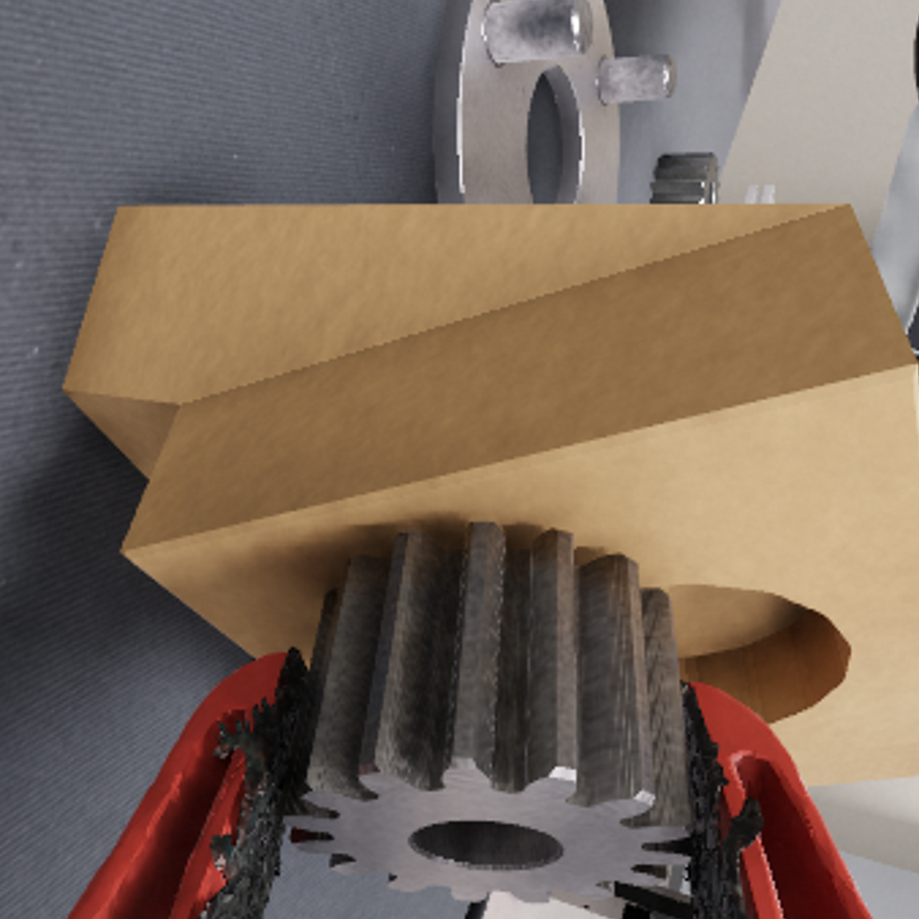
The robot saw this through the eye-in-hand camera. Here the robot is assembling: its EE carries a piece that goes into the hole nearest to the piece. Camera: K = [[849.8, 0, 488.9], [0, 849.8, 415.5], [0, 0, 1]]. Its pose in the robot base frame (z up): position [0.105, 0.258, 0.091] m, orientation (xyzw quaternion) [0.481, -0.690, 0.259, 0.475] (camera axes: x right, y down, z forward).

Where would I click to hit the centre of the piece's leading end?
(498, 621)

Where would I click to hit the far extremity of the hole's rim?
(670, 738)

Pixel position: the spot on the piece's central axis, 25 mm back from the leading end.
(486, 842)

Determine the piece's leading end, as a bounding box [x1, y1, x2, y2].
[326, 517, 673, 698]

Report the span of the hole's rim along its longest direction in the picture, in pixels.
332 px

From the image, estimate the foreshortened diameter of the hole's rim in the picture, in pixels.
152 px

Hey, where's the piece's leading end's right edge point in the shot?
(675, 621)

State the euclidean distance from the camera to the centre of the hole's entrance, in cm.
12.2 cm

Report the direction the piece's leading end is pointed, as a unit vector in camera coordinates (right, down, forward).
[0.06, -0.72, 0.69]

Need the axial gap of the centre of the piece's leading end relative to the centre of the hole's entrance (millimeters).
2 mm

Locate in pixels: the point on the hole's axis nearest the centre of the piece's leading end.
(680, 686)

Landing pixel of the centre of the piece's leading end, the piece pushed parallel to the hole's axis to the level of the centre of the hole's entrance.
(499, 606)

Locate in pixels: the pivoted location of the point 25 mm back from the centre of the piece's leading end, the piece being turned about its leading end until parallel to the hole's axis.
(487, 843)

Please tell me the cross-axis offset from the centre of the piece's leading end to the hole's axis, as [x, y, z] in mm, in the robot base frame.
[-16.2, -13.9, 18.9]

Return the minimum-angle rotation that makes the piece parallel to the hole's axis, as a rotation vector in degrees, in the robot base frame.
[0, 0, 1]

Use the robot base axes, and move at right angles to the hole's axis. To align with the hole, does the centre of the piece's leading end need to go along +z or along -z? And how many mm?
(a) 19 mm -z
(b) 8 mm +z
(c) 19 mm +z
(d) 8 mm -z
c

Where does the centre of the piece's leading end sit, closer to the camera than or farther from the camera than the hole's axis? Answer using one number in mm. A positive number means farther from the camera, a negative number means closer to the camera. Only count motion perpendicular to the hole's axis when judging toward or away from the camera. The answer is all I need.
-17

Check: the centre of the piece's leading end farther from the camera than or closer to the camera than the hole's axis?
Closer

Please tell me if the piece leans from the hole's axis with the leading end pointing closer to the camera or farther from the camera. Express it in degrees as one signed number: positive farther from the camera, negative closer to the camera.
1

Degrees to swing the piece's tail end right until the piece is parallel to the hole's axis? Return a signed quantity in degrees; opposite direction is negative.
0

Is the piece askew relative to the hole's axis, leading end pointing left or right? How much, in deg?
0°
